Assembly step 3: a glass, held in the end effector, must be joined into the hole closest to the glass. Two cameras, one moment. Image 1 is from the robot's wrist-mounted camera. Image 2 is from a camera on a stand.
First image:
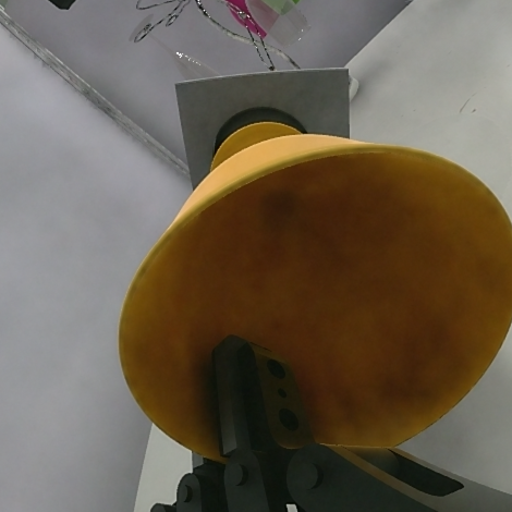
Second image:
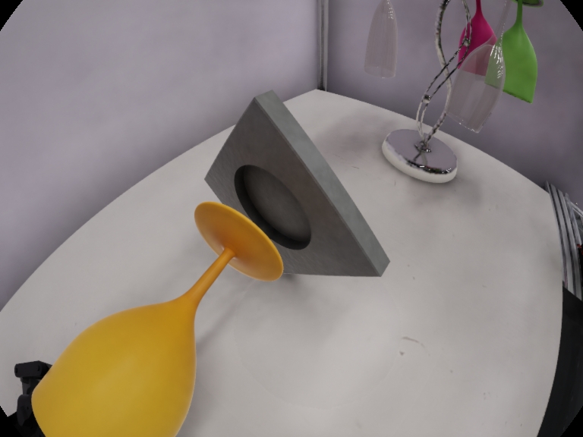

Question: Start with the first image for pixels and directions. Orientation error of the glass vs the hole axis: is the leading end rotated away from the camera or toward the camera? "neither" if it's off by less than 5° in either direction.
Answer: Away

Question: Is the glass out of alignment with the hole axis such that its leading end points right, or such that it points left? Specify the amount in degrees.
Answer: 5° left

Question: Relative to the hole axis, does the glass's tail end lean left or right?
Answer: Right

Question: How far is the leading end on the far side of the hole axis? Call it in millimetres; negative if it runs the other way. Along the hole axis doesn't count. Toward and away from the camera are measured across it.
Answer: 4.1
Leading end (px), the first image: [267, 179]
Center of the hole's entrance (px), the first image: [262, 156]
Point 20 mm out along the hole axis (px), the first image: [262, 166]
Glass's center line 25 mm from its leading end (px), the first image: [271, 188]
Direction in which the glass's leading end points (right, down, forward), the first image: [-0.12, -0.27, 0.96]
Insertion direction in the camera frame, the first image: [-0.02, -0.45, 0.89]
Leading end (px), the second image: [236, 244]
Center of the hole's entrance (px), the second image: [269, 210]
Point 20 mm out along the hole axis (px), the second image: [249, 227]
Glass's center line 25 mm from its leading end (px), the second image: [214, 270]
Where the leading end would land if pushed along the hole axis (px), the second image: [269, 215]
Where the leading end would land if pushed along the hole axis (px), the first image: [267, 162]

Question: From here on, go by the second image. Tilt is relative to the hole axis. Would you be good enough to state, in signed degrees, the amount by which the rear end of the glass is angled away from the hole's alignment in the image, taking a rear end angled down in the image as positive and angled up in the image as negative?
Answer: +8°

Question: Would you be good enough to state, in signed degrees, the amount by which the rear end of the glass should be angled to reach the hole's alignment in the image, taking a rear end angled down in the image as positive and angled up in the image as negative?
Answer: -8°

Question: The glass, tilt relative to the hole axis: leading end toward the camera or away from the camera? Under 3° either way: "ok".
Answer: Away

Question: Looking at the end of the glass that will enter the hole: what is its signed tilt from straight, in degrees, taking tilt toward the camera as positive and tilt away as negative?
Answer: -9°
